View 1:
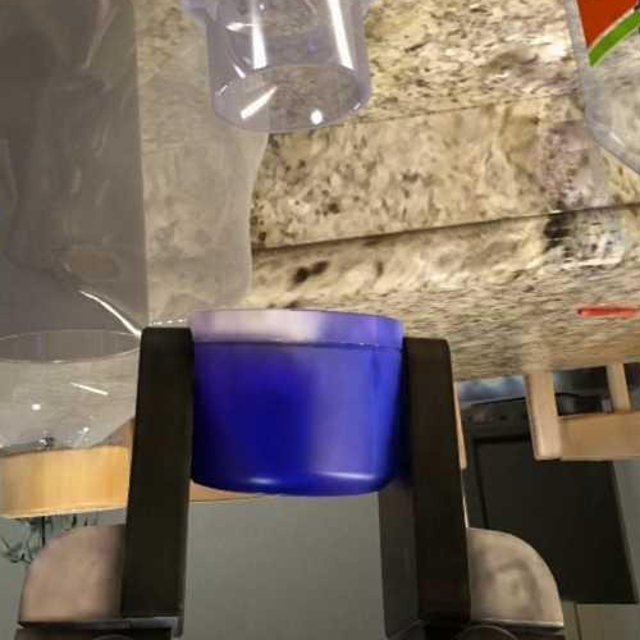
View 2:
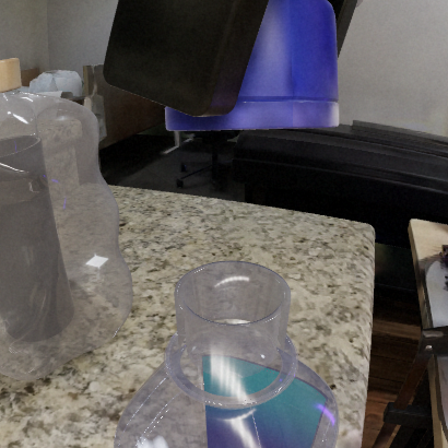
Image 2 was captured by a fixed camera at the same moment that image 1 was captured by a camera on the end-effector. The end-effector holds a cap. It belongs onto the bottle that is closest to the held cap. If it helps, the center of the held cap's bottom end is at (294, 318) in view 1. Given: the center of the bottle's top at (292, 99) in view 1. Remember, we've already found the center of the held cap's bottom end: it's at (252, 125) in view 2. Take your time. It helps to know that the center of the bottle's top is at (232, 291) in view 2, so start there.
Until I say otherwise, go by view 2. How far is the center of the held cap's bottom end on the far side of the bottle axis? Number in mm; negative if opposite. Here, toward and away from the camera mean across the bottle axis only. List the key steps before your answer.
View 2: leading end at (252, 125), bottle at (232, 291)
View 1: leading end at (294, 318), bottle at (292, 99)
Let g be the gap along the axis, d the offset away from view 2's camera, and s the offset to the right in view 2
s ≈ 2.7 mm
In view 2 it looks 29.5 mm out along the axis: 0.81 g + 0.58 d - 0.01 s = 29.5
In view 1 it looks -2.8 mm across the axis (right is positive): -0.93 d - 0.37 s = -2.8
Solving: g = 35.1 mm, d = 1.9 mm
Answer: 1.9
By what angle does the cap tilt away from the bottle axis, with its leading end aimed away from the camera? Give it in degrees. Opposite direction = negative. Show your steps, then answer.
If it were straight, the cap would be seen about 78° from end-on
It's seen about 88° from end-on
Its rear end leans 88 - 78 = 10° away from the camera, so its leading end points towards the camera
Answer: -10
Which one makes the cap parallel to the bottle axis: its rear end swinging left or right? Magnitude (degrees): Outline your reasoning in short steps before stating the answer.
Leading end at (252, 125)
10 mm back along its center line: (250, 71)
If it were straight, that would be at (254, 71)
The difference has a component of 3.7 px left
At about 5.74 px/mm, that's 3.7 / 5.74 = 0.6 mm
Its rear end leans asin(0.6 / 10) = 3° that way, so its leading end points right
Answer: right, 3°
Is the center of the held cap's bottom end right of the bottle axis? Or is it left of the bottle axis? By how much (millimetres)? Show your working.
Leading end at (252, 125), bottle at (232, 291)
Gap along the axis ≈ 35.0 mm
Pushed straight on, it lands at (245, 286)
Its miss has a component of 12.5 px right
Scale that way ≈ 4.61 px/mm
Offset = 12.5 / 4.61 = 2.7 mm
Answer: right, 2.7 mm
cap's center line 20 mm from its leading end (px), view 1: (289, 461)
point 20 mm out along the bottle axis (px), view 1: (304, 220)
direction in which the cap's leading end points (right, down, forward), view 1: [0.03, -0.98, 0.18]
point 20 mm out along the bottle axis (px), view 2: (234, 204)
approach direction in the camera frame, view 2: [-0.04, 0.84, 0.54]
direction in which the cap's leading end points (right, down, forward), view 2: [0.03, 0.92, 0.39]
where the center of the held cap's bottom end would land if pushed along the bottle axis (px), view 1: (273, 96)
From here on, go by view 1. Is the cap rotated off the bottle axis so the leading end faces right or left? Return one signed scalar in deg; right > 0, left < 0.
7
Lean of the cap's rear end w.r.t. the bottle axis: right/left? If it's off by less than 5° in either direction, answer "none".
left
